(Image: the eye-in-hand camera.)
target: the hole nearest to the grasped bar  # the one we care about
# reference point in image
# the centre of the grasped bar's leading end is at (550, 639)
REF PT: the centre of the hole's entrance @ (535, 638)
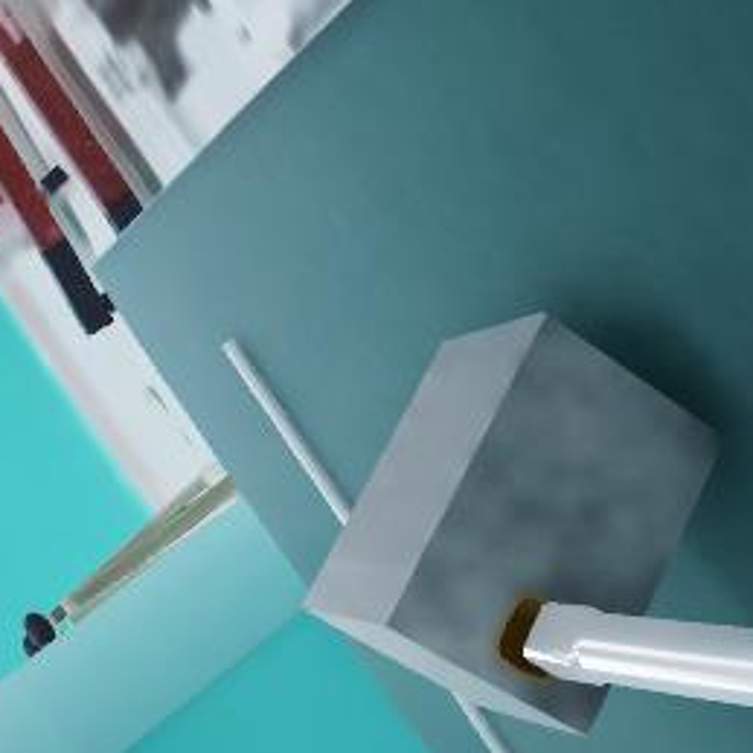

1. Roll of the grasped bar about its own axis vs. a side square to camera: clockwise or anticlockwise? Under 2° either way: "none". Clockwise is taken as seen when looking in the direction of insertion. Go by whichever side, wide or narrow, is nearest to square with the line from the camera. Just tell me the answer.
Clockwise

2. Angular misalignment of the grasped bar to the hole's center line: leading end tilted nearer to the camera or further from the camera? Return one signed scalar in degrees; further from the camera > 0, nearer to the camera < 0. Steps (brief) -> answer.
Leading end at (550, 639)
30 mm back along its center line: (687, 658)
If it were straight, that would be at (655, 656)
The difference has a component of 34.0 px further from the camera
At about 6.26 px/mm, that's 34.0 / 6.26 = 5.4 mm
Its back end leans asin(5.4 / 30) = 10° that way, so its leading end points nearer to the camera
Answer: -10

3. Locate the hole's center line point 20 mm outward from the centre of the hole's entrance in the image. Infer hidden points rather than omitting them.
(600, 648)

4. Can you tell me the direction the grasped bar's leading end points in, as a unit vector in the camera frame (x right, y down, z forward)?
[-0.59, 0.10, 0.80]

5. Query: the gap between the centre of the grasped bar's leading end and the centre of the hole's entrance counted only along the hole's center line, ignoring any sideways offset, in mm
3.2 mm

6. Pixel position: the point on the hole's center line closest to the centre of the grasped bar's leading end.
(545, 639)

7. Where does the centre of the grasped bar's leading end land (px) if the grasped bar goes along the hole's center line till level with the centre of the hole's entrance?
(540, 638)
